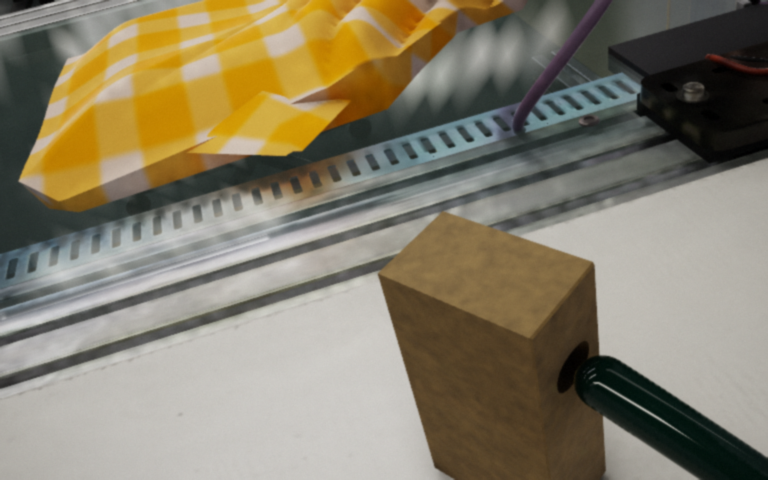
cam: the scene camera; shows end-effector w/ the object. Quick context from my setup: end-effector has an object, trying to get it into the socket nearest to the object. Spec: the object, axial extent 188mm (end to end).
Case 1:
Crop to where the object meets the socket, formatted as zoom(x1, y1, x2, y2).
zoom(490, 220, 750, 480)
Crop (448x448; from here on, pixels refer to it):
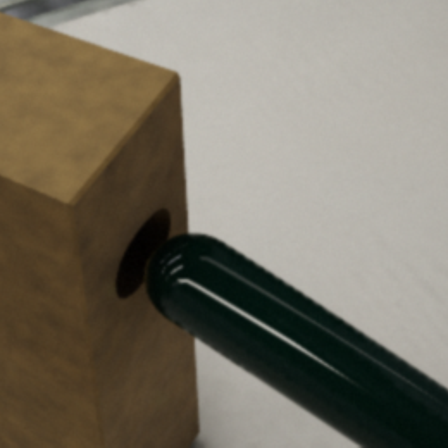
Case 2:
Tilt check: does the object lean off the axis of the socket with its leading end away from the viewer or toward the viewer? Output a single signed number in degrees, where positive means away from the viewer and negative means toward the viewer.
-4.1
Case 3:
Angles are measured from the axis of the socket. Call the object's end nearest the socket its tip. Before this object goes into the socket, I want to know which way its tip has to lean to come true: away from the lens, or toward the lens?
Away from the lens
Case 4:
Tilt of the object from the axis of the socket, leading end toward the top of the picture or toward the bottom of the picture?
up
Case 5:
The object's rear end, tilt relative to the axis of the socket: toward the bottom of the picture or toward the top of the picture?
down
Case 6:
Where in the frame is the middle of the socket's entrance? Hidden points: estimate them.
[143, 253]
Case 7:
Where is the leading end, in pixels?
[156, 253]
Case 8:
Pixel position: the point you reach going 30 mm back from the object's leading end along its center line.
[343, 378]
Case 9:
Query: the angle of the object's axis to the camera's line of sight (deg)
73.9 degrees
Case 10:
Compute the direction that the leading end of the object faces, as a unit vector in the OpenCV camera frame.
[-0.70, -0.47, 0.54]
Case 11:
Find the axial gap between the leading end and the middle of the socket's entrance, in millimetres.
1.7 mm
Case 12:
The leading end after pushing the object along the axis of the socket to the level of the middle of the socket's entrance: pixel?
[145, 249]
